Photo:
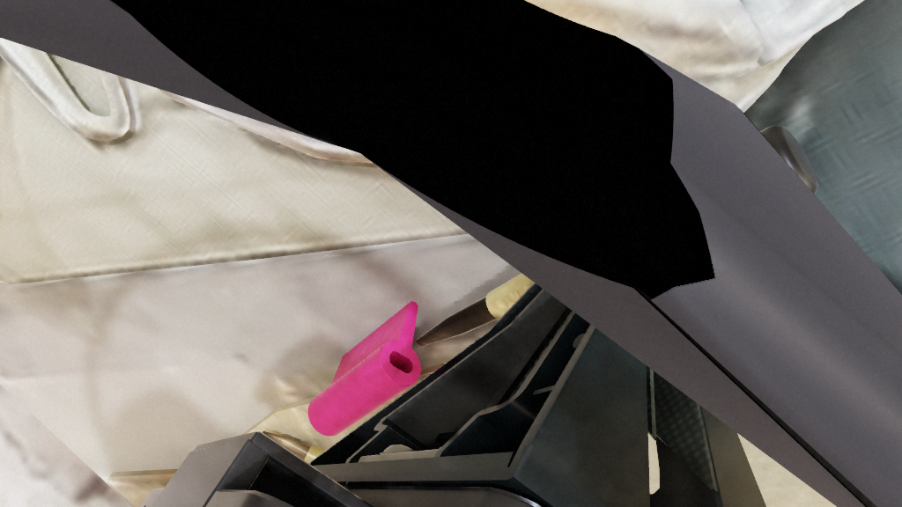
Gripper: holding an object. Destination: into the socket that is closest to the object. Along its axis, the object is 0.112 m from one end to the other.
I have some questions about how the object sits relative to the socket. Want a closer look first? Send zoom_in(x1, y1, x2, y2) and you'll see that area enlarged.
zoom_in(360, 270, 510, 420)
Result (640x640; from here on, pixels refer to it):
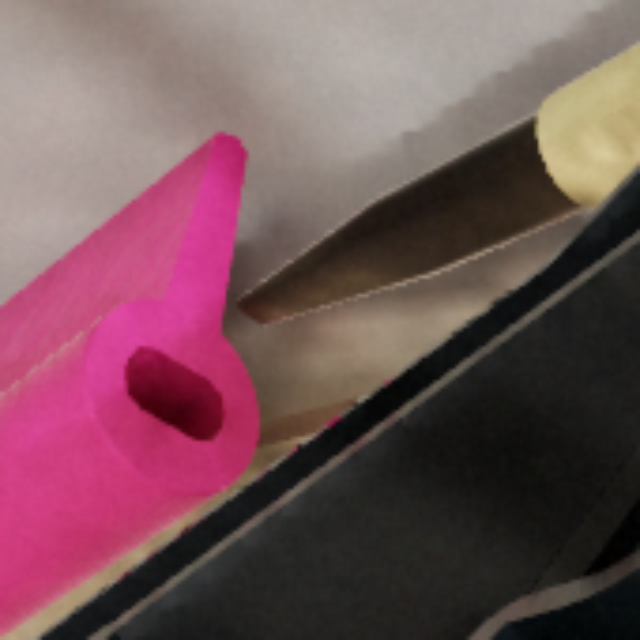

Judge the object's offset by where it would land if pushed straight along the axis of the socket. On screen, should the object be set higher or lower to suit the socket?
lower

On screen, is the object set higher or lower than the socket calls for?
higher

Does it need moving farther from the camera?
No.

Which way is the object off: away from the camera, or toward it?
away

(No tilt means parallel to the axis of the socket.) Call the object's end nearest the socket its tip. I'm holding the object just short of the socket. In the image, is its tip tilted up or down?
Up

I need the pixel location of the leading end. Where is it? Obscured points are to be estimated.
(251, 311)

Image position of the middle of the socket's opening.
(175, 394)

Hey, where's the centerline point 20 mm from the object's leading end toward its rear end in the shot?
(448, 214)

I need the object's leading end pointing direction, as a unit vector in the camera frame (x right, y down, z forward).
[-0.67, 0.41, 0.62]

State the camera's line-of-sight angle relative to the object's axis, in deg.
45.5°

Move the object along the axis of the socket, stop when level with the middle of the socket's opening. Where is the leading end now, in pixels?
(200, 348)

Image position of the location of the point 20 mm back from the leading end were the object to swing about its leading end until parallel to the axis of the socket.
(430, 182)
